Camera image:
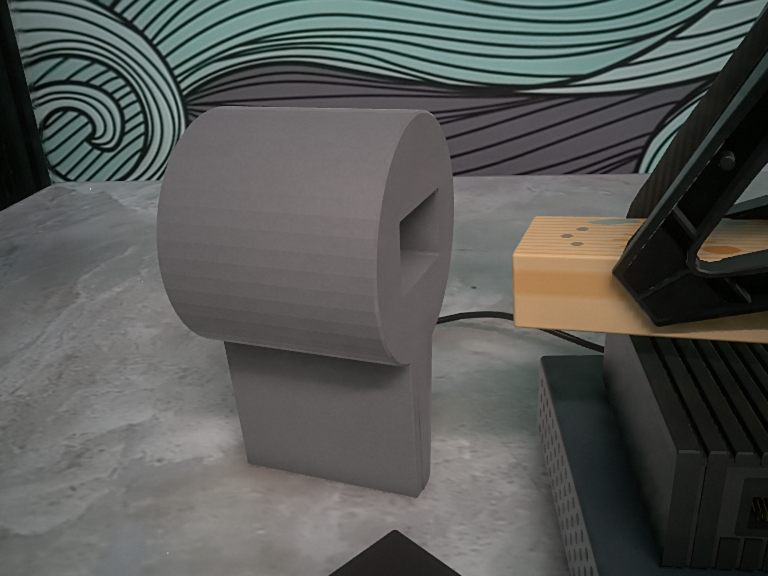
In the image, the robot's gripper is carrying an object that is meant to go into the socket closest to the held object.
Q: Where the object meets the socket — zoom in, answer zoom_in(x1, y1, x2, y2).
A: zoom_in(370, 90, 660, 380)
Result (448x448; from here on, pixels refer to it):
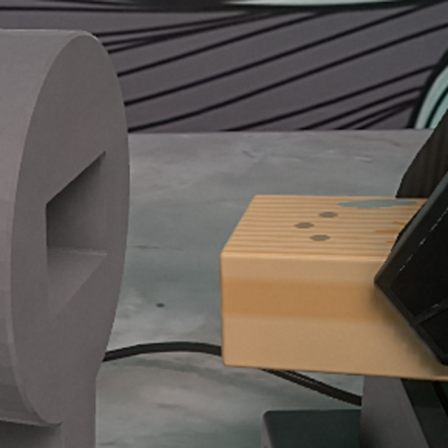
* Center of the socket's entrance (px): [79, 232]
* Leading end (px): [238, 276]
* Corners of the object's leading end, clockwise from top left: [253, 193], [255, 295], [221, 368], [217, 253]
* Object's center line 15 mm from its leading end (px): [344, 280]
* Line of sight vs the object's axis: 80 degrees
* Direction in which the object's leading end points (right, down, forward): [-0.93, -0.05, 0.35]
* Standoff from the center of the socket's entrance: 24 mm
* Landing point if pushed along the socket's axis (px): [78, 261]
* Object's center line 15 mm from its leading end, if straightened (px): [344, 285]
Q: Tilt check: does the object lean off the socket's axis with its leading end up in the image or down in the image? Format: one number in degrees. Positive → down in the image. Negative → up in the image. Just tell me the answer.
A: 3
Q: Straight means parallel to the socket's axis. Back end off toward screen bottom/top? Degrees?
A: Toward screen top, 3°
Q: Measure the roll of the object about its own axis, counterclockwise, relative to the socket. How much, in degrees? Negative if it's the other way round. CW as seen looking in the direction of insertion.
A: -1
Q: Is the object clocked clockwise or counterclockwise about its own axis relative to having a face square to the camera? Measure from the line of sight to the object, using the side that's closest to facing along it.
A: Counterclockwise
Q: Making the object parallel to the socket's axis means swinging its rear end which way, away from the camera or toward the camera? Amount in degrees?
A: Away, 1 degree
